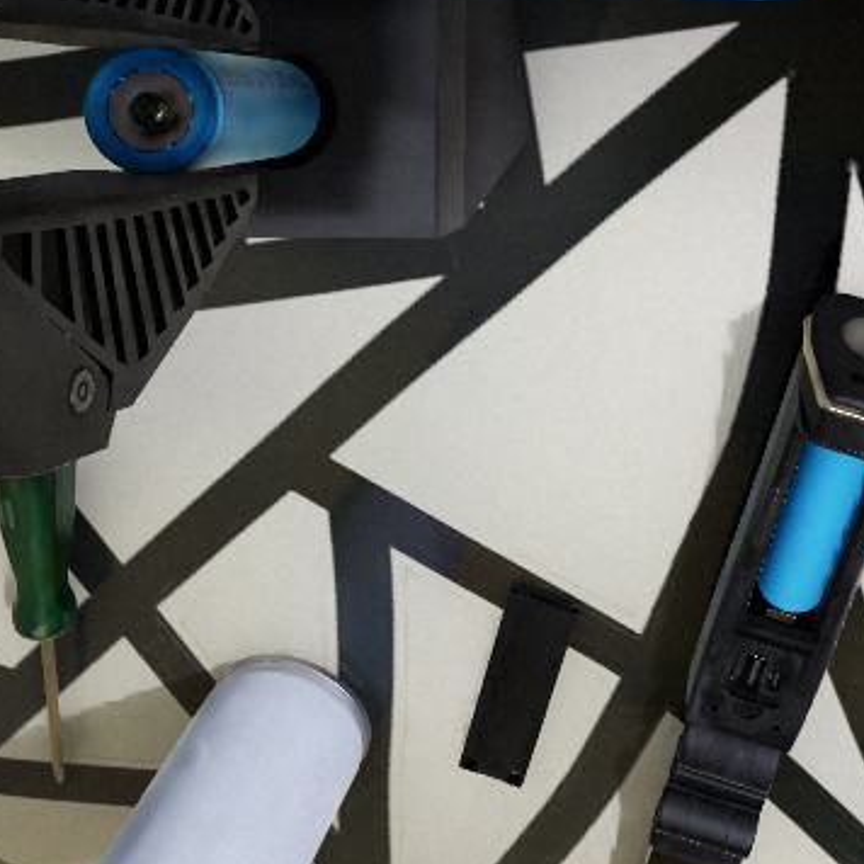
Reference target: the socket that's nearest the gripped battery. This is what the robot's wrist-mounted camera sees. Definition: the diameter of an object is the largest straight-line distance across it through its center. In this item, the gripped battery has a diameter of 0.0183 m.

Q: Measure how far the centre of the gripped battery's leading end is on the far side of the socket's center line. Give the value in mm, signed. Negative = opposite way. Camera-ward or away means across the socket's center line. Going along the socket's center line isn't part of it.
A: -3.9

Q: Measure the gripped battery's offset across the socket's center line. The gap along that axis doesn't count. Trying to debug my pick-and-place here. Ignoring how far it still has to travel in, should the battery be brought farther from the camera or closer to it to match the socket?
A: Farther

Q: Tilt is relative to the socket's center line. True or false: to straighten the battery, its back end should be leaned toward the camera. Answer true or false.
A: false

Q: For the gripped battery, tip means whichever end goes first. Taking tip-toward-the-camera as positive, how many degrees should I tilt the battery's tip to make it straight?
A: 4 degrees
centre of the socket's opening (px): (277, 110)
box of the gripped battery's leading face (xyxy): [220, 59, 321, 157]
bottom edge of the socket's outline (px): (277, 170)
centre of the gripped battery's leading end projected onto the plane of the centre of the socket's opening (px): (296, 108)
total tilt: 4 degrees
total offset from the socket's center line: 3.9 mm
